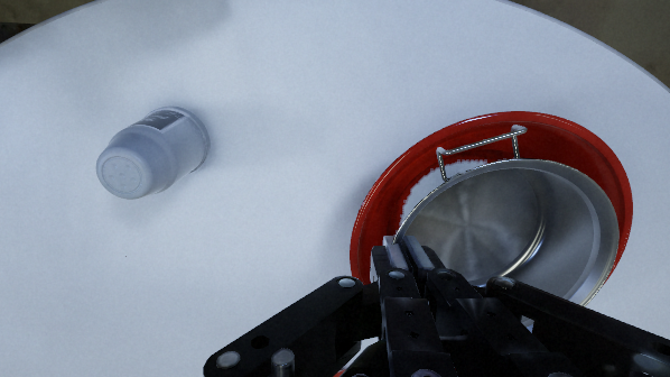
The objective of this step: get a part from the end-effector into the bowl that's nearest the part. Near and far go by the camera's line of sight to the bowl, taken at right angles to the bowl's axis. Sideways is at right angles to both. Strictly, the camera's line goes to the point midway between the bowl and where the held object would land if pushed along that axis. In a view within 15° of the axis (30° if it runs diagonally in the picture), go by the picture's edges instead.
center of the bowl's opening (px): (487, 251)
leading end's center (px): (466, 225)
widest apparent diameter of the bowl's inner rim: 276 px
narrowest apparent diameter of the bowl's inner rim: 214 px
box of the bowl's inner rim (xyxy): [358, 121, 623, 347]
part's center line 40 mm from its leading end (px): (499, 267)
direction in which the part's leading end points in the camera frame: [0.01, -0.41, 0.91]
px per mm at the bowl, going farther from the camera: 1.4
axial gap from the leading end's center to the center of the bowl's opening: 6.1 mm
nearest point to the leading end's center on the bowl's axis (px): (491, 257)
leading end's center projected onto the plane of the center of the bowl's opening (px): (462, 220)
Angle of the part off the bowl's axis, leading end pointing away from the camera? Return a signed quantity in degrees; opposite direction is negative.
0.2
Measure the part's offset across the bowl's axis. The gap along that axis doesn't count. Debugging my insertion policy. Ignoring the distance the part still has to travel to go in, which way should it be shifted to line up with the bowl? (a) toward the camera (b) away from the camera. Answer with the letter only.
b
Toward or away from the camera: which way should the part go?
Away from the camera
